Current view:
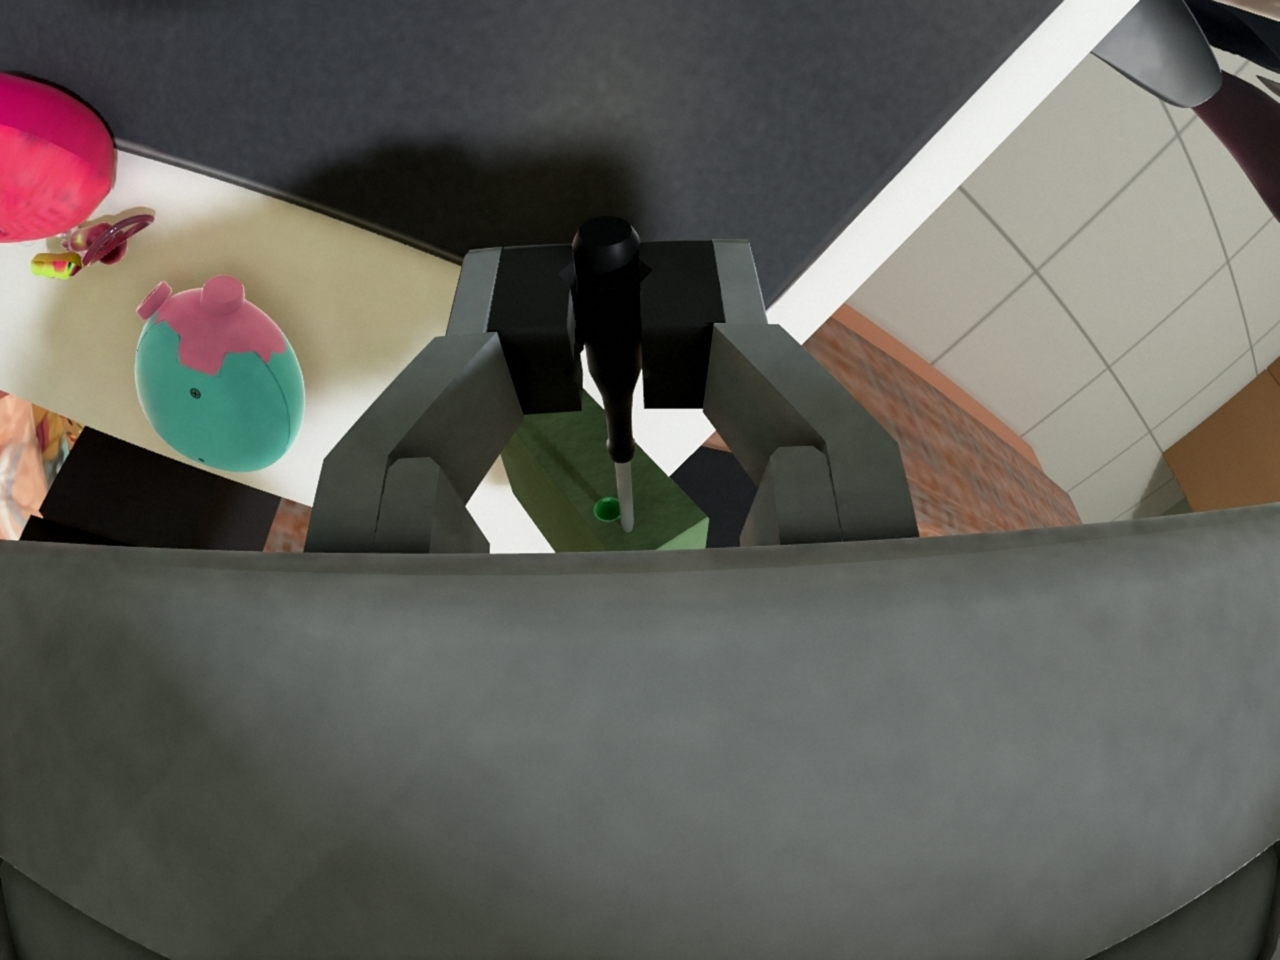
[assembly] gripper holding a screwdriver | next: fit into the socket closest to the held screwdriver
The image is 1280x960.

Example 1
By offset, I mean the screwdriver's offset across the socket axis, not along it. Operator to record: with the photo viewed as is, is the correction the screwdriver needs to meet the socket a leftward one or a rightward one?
Leftward

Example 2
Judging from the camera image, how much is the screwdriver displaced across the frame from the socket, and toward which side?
4.4 mm toward the right

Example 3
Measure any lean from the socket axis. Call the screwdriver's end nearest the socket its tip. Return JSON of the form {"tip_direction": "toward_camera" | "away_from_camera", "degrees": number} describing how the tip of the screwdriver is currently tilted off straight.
{"tip_direction": "away_from_camera", "degrees": 8}

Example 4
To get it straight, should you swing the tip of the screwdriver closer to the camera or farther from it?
closer

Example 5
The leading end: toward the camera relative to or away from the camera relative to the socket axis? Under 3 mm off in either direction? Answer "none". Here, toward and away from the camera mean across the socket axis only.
toward

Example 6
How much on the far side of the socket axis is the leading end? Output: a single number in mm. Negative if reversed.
-7.2

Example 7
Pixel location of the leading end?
[628, 530]

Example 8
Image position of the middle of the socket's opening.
[608, 509]

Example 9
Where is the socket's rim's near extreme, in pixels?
[609, 520]

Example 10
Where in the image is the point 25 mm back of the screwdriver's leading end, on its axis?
[624, 480]

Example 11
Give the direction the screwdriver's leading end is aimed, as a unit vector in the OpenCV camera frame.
[0.02, 0.50, 0.86]

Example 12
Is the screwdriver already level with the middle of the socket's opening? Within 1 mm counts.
yes

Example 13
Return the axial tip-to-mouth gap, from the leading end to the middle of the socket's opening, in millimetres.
0.1

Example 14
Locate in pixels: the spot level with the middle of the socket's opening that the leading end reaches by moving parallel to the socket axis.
[628, 531]
